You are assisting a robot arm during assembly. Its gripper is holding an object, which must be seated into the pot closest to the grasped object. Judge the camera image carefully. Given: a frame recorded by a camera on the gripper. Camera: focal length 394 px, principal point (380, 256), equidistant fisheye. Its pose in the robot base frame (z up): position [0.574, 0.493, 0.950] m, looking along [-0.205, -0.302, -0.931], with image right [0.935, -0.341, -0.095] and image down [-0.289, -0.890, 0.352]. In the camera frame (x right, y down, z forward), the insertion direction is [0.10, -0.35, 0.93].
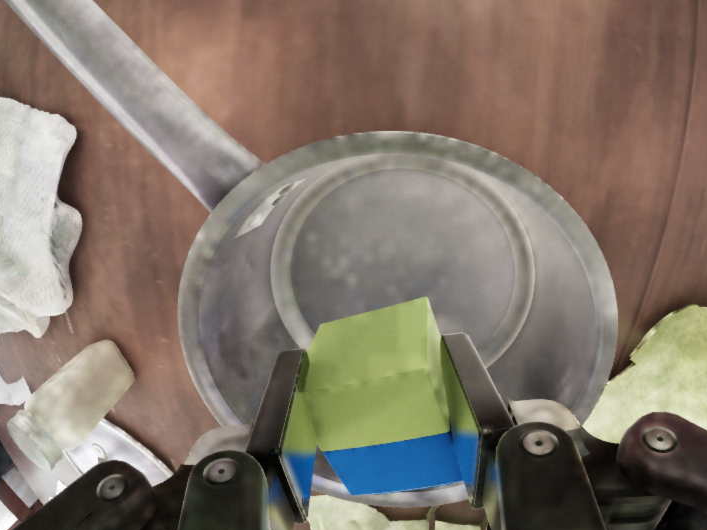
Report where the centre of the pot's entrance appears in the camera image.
(390, 379)

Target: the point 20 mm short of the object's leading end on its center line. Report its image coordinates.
(388, 412)

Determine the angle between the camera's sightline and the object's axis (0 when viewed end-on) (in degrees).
37

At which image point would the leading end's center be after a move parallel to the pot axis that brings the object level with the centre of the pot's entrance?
(396, 354)

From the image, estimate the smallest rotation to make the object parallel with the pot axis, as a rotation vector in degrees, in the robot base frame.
[1, 1, 0]

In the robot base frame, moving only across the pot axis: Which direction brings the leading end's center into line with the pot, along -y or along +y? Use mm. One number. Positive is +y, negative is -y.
-9.2

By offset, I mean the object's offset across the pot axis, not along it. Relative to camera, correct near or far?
Far

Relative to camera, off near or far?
Near

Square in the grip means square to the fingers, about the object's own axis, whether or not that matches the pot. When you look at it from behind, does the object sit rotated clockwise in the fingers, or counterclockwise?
counterclockwise

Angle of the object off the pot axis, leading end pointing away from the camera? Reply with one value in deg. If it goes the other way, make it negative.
0
